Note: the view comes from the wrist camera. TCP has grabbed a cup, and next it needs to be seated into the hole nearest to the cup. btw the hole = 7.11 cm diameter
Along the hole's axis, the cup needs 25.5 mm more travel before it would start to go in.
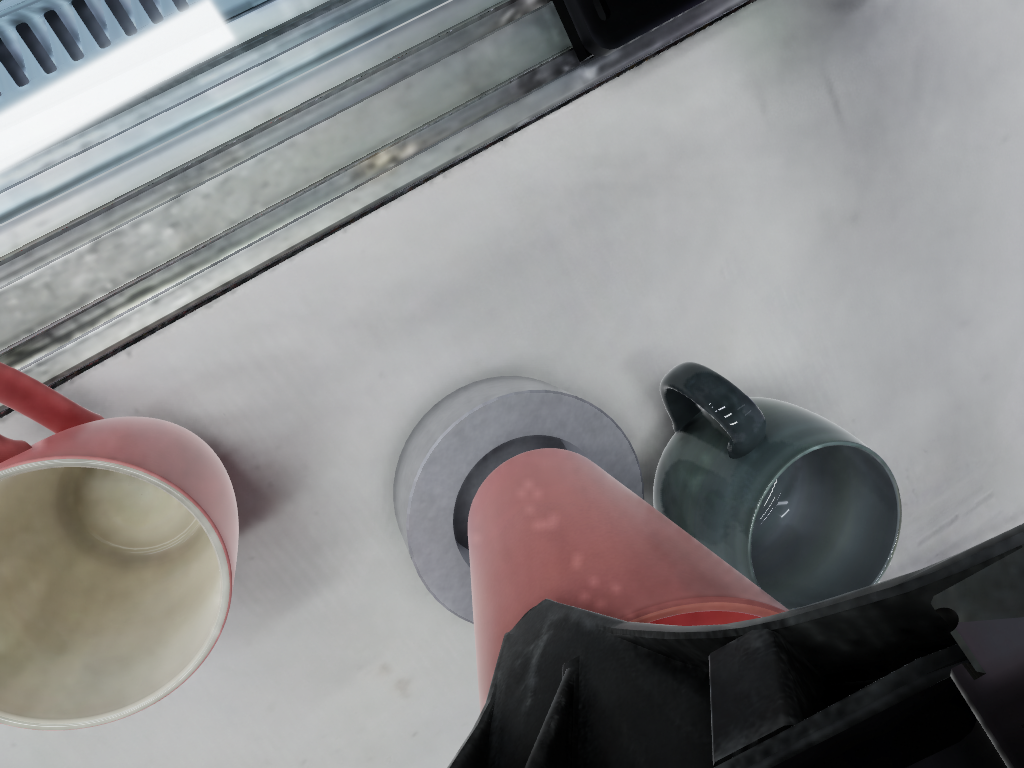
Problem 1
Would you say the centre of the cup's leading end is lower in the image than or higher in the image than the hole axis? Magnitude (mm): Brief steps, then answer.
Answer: Leading end at (541, 517), hole at (532, 513)
Gap along the axis ≈ 25.5 mm
Pushed straight in, it lands at (522, 497)
Its miss has a component of 17.1 px toward the top of the picture
Scale that way ≈ 2.18 px/mm
Offset = 17.1 / 2.18 = 7.8 mm
Answer: 7.8 mm higher

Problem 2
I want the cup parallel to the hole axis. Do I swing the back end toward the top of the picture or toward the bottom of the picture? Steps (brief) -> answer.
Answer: Leading end at (541, 517)
50 mm back along its center line: (577, 583)
If it were straight, that would be at (592, 568)
The difference has a component of 13.7 px toward the bottom of the picture
At about 2.81 px/mm, that's 13.7 / 2.81 = 4.9 mm
Its back end leans asin(4.9 / 50) = 6° that way, so its leading end points toward the top of the picture
Answer: Up

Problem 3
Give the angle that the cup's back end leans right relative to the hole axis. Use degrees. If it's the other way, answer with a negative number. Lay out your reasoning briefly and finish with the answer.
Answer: Leading end at (541, 517)
50 mm back along its center line: (577, 583)
If it were straight, that would be at (592, 568)
The difference has a component of 14.2 px left
At about 2.79 px/mm, that's 14.2 / 2.79 = 5.1 mm
Its back end leans asin(5.1 / 50) = 6° that way, so its leading end points right
Answer: -6
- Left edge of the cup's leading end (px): (467, 522)
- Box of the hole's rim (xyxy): [453, 435, 605, 589]
